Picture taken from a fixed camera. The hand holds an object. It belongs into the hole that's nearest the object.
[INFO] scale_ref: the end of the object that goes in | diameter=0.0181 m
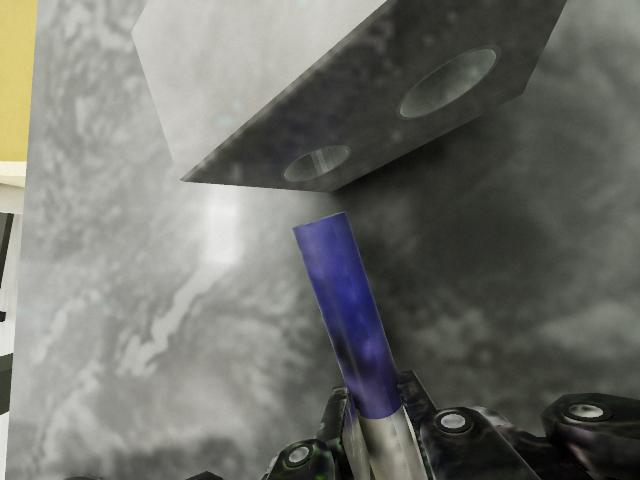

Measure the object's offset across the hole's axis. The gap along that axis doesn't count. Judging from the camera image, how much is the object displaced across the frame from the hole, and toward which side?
5 mm toward the left
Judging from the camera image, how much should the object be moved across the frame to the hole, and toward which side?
5 mm toward the right
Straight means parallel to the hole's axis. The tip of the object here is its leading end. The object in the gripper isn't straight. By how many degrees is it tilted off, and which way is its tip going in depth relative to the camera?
8°, tip toward the camera
